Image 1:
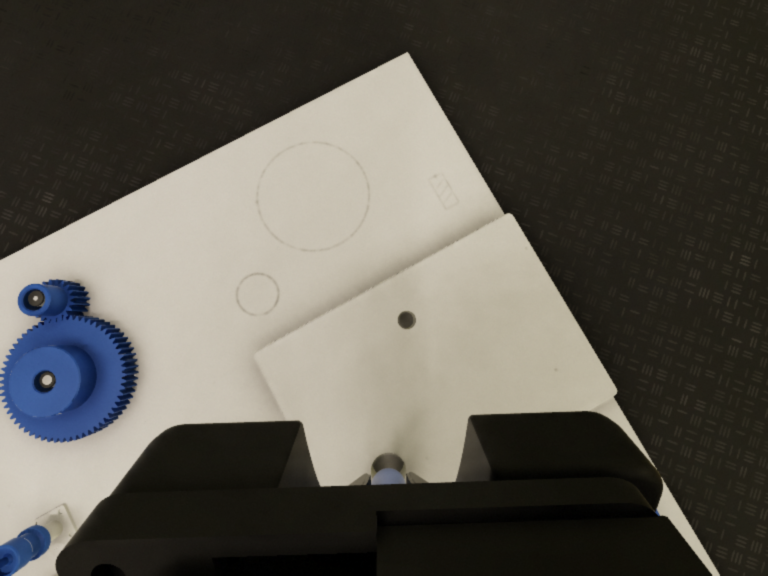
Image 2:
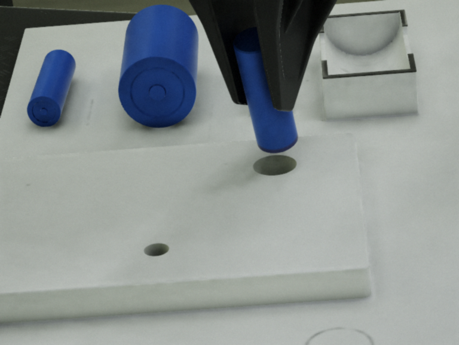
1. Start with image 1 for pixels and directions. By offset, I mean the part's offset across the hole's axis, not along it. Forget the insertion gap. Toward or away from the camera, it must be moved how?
Toward the camera
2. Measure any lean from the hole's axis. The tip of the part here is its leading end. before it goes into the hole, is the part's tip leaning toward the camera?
no
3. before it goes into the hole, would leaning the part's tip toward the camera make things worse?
no
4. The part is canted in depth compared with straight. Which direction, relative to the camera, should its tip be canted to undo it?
Toward the camera
